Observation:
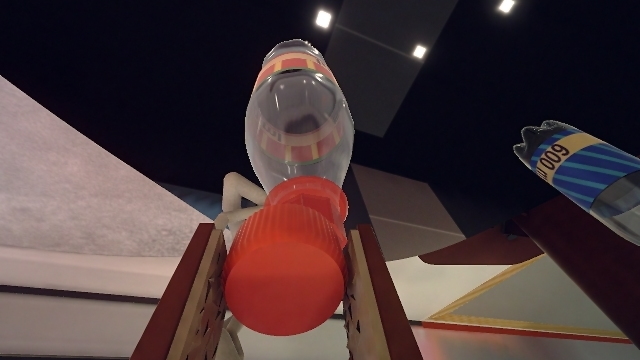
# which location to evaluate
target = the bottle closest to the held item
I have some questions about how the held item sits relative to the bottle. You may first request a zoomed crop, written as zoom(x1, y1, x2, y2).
zoom(180, 120, 420, 360)
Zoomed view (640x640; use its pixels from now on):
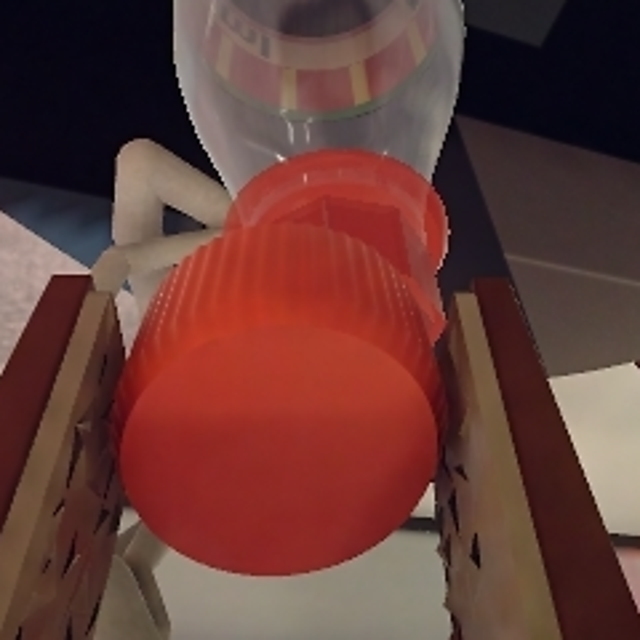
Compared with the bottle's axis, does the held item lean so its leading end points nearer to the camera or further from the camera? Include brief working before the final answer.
Leading end at (284, 349)
10 mm back along its center line: (283, 412)
If it were straight, that would be at (284, 434)
The difference has a component of 17.6 px nearer to the camera
At about 6.08 px/mm, that's 17.6 / 6.08 = 2.9 mm
Its tail end leans asin(2.9 / 10) = 17° that way, so its leading end points further from the camera
Answer: Further
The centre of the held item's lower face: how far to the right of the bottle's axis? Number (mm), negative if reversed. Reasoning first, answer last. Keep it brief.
Leading end at (284, 349), bottle at (344, 337)
Gap along the axis ≈ 6.6 mm
Pushed straight on, it lands at (285, 303)
Its miss has a component of 57.9 px to the left
Scale that way ≈ 8.45 px/mm
Offset = 57.9 / 8.45 = 6.9 mm
Answer: -6.9
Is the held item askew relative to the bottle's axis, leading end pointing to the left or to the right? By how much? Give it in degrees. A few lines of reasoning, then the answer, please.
Leading end at (284, 349)
10 mm back along its center line: (283, 412)
If it were straight, that would be at (284, 434)
The difference has a component of 1.0 px to the right
At about 10.6 px/mm, that's 1.0 / 10.6 = 0.1 mm
Its tail end leans asin(0.1 / 10) = 1° that way, so its leading end points to the left
Answer: Left, 1°
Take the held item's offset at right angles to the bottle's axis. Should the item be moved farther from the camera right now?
Yes
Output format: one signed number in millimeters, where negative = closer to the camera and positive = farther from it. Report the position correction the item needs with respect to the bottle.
6.7
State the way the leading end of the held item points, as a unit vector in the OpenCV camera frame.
[-0.11, -0.33, 0.94]
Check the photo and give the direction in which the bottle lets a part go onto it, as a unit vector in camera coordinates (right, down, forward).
[-0.10, -0.59, 0.80]
